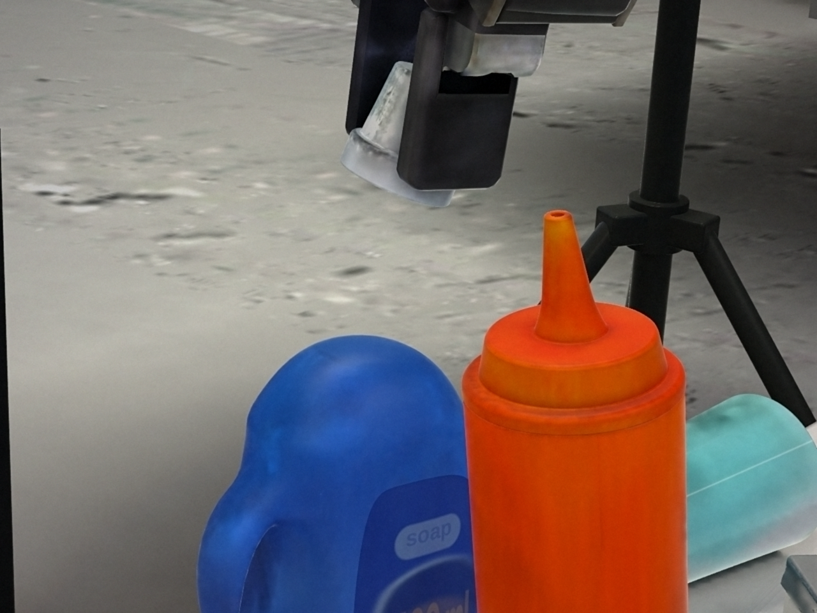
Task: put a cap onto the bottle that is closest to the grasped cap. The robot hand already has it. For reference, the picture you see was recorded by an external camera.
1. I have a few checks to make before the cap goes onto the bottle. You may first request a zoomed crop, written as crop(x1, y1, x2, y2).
crop(270, 20, 630, 380)
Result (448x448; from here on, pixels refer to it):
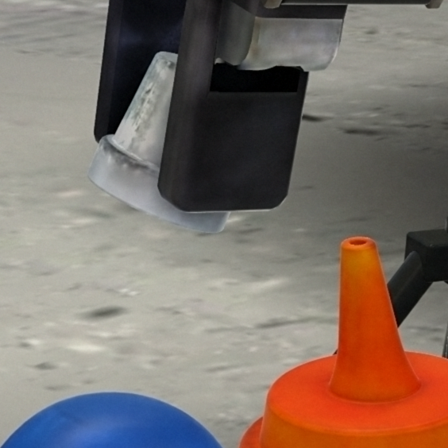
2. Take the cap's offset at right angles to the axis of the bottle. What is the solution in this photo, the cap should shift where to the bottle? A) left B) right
A
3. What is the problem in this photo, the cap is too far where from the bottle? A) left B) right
B
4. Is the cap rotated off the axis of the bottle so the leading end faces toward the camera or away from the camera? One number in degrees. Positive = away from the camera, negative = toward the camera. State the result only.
-6
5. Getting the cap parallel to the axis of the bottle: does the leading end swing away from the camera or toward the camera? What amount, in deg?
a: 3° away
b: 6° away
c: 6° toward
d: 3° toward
b
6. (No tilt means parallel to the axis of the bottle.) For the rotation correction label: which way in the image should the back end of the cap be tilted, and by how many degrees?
Left, 19°
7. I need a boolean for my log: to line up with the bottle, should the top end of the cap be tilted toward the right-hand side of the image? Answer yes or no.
no
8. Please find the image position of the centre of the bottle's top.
(104, 403)
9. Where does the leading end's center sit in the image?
(154, 202)
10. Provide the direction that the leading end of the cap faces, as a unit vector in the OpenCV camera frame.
[-0.38, 0.89, 0.24]
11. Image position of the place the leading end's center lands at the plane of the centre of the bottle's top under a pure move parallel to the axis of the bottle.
(143, 404)
